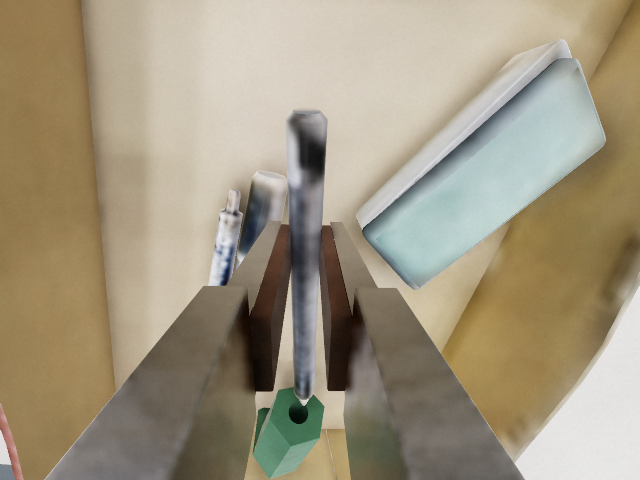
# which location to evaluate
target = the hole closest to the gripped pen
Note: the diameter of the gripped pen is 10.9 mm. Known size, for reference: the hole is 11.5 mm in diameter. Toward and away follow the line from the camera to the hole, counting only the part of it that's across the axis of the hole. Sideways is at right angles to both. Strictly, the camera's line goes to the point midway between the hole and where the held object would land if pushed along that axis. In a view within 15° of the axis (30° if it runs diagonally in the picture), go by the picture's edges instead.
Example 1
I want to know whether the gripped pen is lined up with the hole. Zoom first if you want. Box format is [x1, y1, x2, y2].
[250, 360, 350, 460]
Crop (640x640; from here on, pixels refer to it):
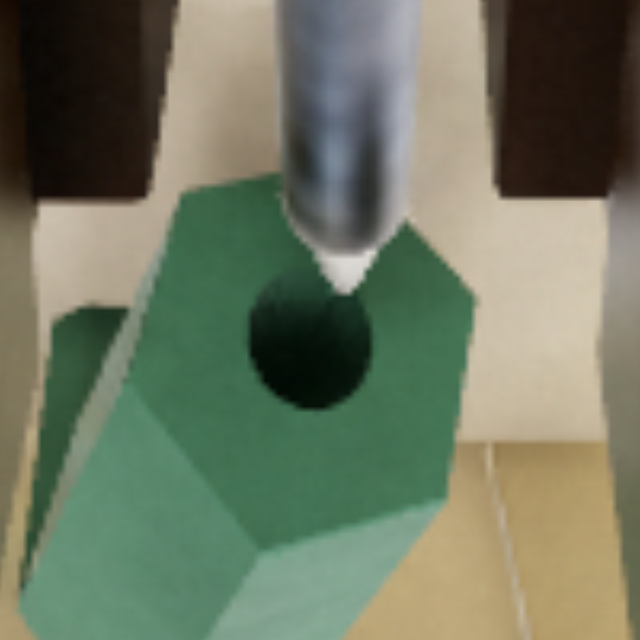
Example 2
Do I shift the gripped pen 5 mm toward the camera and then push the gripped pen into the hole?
No. Tilt the gripped pen's rear end 12° right and 11° away from the camera, pivoting on its leading end. Then make that move, and guide it straight in.
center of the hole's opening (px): (310, 337)
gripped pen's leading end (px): (345, 288)
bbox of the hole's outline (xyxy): [246, 267, 372, 411]
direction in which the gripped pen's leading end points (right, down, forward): [-0.04, 0.79, 0.61]
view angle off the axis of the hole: 27°
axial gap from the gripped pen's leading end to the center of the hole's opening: 1 mm
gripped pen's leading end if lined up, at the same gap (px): (313, 332)
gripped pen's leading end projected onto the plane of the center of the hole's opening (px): (342, 292)
